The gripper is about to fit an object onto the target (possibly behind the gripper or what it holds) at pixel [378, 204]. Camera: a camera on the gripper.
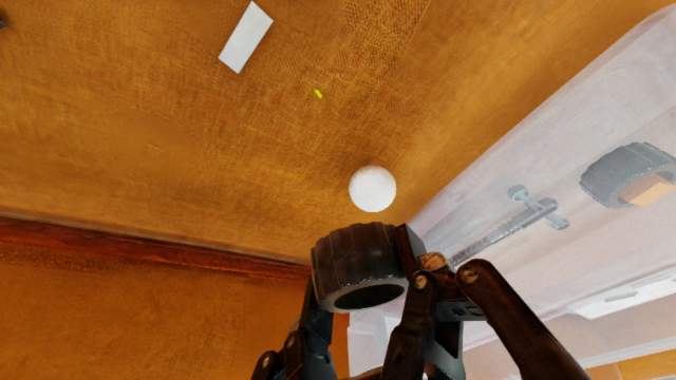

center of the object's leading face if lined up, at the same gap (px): (390, 237)

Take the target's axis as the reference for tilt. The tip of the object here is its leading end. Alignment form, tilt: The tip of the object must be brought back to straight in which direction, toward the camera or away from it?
The tip must be brought back 8.1° away from the camera.

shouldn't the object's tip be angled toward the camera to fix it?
no
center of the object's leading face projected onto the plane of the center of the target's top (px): (349, 213)

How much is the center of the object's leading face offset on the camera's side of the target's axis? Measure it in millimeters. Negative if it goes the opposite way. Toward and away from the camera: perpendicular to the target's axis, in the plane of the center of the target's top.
-0.3
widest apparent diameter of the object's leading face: 95 px
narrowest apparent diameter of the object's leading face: 44 px
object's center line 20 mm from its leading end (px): (364, 277)
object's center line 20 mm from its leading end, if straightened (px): (364, 275)
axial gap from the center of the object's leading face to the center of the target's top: 29.8 mm
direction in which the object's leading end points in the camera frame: [-0.16, -0.75, 0.64]
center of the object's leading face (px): (357, 247)
